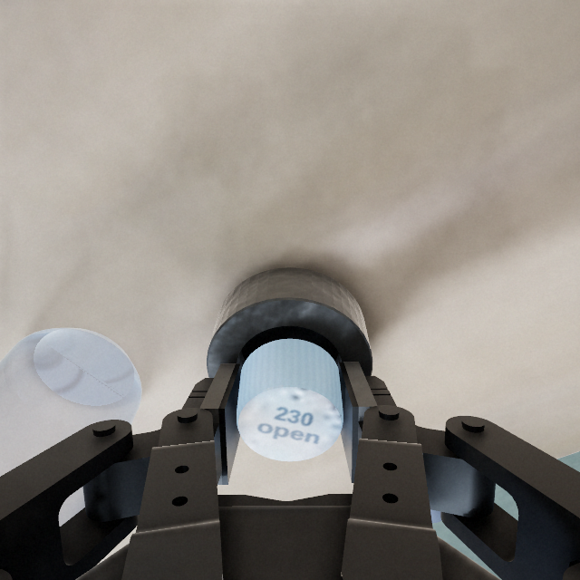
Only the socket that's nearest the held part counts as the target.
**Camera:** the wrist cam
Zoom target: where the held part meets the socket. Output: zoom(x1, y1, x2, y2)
zoom(160, 260, 360, 460)
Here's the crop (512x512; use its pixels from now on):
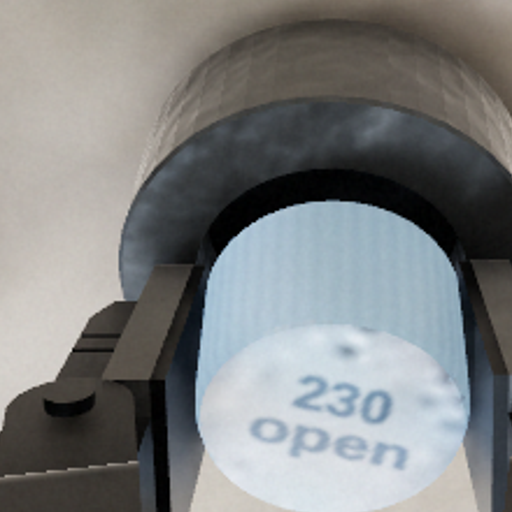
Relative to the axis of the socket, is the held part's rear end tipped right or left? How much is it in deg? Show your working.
Leading end at (333, 300)
20 mm back along its center line: (332, 410)
If it were straight, that would be at (330, 410)
The difference has a component of 1.9 px right
At about 8.41 px/mm, that's 1.9 / 8.41 = 0.2 mm
Its rear end leans asin(0.2 / 20) = 1° that way, so its leading end points left
Answer: Right, 1°
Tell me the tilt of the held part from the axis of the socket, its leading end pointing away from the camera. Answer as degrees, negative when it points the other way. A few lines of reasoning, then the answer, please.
If it were straight, the held part would be seen about 40° from end-on
It's seen about 41° from end-on
Its rear end leans 41 - 40 = 1° farther from the camera, so its leading end points closer to the camera
Answer: -1
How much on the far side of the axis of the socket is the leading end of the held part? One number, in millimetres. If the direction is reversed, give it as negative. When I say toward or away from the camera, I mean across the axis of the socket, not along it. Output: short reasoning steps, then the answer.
Leading end at (333, 300), socket at (331, 281)
Gap along the axis ≈ 1.3 mm
Pushed straight in, it lands at (333, 294)
Its miss has a component of 12.9 px farther from the camera
Scale that way ≈ 5.79 px/mm
Offset = 12.9 / 5.79 = 2.2 mm
Answer: 2.2
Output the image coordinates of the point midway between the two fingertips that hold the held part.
(333, 350)
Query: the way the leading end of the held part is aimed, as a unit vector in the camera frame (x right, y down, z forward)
[0.00, -0.50, 0.87]
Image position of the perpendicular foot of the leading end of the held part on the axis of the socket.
(331, 287)
